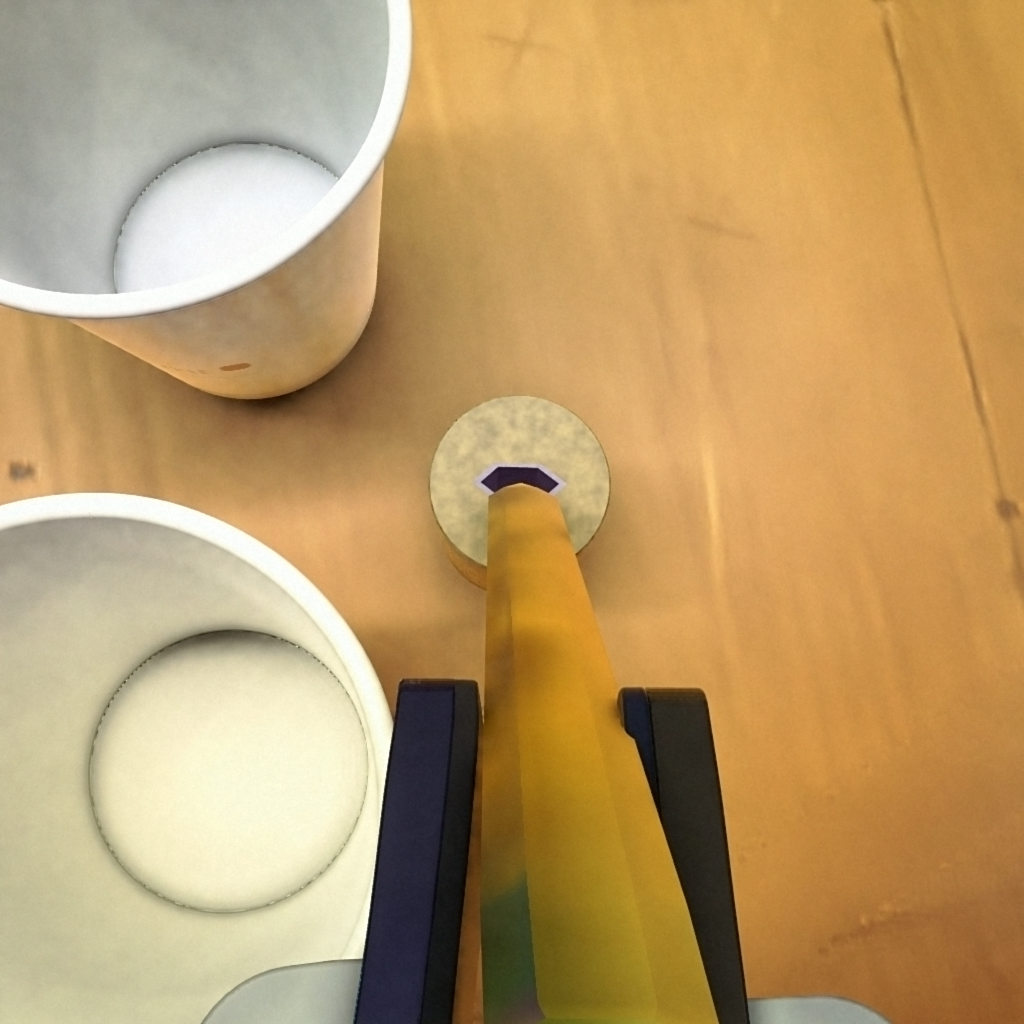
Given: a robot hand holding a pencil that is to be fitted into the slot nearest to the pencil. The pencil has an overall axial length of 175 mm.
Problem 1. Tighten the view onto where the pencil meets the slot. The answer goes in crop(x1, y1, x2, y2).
crop(420, 350, 650, 580)
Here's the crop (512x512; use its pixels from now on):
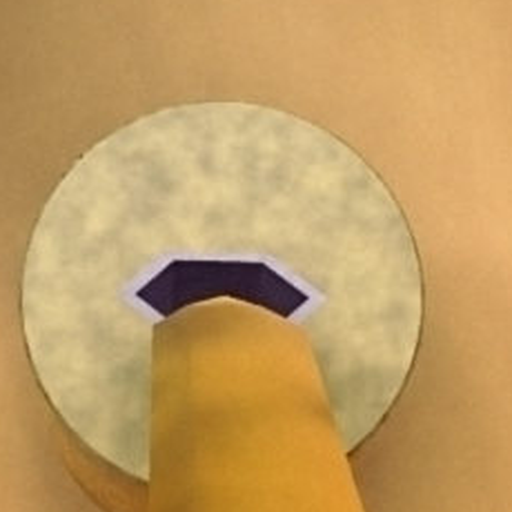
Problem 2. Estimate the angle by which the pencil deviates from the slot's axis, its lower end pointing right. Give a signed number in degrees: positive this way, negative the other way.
0
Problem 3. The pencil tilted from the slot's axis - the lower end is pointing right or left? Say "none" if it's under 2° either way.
none
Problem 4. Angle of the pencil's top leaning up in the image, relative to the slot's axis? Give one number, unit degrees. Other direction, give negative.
-19
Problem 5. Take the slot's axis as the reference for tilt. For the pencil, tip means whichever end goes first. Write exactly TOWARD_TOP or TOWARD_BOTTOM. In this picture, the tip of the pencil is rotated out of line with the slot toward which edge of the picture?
TOWARD_TOP
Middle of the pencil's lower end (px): (224, 298)
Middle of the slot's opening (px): (222, 296)
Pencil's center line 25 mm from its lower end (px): (232, 348)
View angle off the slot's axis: 10°
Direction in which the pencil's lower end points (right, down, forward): [-0.02, -0.18, 0.98]
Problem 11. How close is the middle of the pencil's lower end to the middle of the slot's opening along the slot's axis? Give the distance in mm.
Unclear when looking along the axis: roughly 0 to 10 mm. A side view would help.
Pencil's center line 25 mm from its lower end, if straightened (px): (234, 242)
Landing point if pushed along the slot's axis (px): (224, 299)
